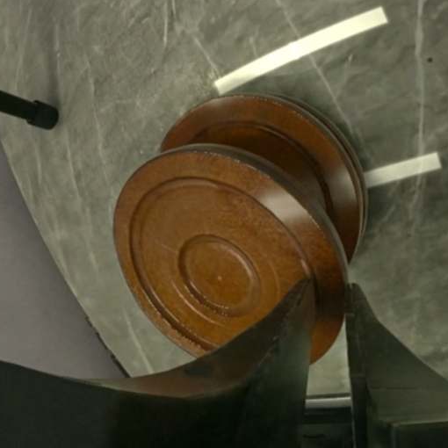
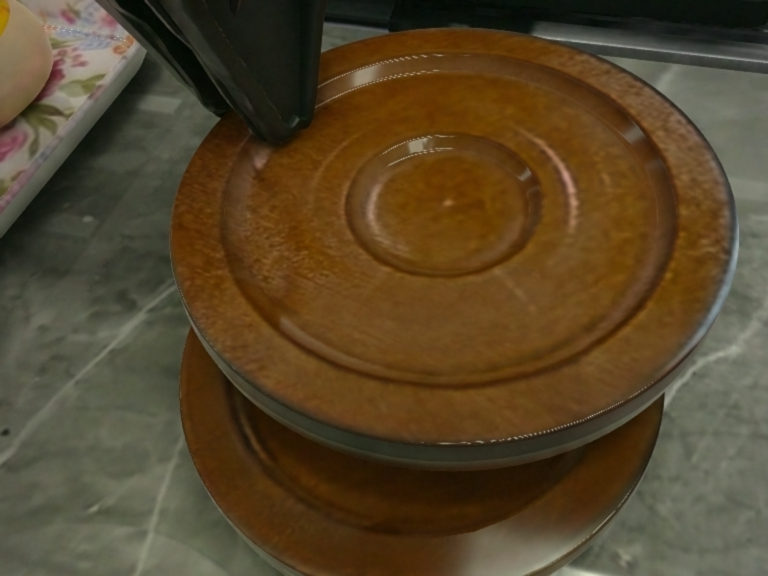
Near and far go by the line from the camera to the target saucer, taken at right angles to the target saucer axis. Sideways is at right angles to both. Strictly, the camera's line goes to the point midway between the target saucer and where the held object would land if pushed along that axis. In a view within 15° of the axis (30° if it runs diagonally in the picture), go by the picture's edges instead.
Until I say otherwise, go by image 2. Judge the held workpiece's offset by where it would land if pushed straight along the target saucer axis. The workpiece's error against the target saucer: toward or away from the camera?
Away

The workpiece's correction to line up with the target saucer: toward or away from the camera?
Toward

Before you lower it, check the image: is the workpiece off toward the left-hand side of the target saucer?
No

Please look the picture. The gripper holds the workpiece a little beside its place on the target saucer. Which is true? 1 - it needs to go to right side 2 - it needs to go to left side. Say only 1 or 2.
2

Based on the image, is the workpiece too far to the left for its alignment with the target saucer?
No
